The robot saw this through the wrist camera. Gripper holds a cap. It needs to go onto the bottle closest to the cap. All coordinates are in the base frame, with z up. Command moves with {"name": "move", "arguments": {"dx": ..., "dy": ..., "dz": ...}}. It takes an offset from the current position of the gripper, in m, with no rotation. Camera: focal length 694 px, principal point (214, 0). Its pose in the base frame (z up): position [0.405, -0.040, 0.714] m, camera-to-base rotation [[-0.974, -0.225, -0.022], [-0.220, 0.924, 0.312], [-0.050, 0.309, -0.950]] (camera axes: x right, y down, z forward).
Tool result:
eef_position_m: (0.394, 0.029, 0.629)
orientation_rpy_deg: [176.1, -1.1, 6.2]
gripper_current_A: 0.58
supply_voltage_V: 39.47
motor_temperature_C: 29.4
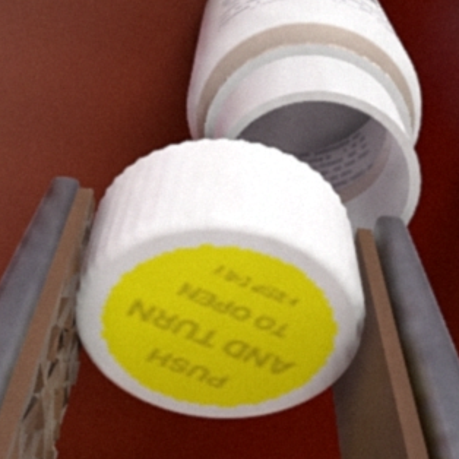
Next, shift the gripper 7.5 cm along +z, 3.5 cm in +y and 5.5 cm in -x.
{"name": "move", "arguments": {"dx": -0.055, "dy": 0.035, "dz": 0.075}}

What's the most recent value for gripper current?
0.58 A

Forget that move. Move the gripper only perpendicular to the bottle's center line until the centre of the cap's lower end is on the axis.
{"name": "move", "arguments": {"dx": -0.012, "dy": -0.010, "dz": 0.000}}
